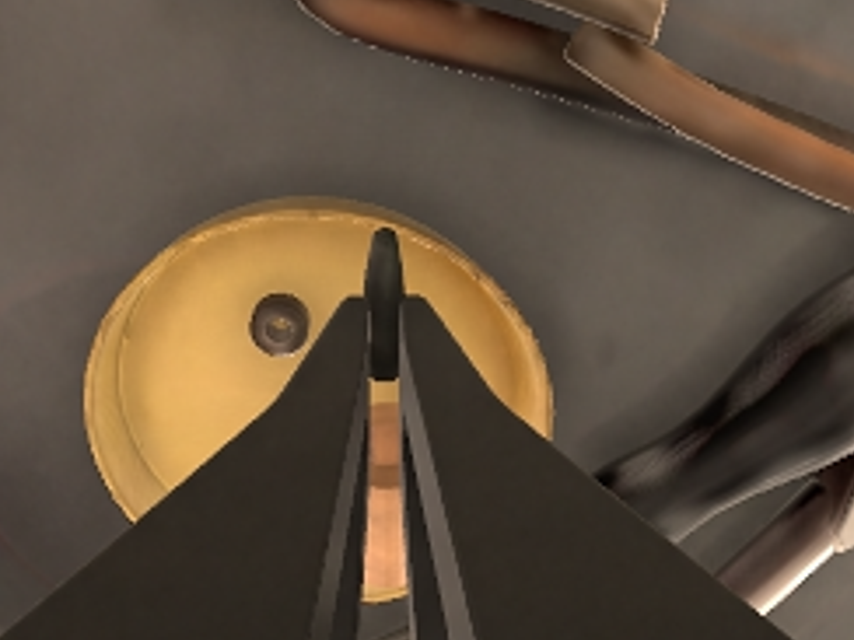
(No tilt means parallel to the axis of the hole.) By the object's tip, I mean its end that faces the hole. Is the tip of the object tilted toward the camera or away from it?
away
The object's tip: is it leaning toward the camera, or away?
away
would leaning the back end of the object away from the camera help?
yes
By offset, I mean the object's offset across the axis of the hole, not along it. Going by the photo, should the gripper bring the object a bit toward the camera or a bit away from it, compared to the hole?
A bit away from the camera, 4 mm.
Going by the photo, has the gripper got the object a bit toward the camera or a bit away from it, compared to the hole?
A bit toward the camera, 4 mm.
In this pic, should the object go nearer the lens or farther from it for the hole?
Farther
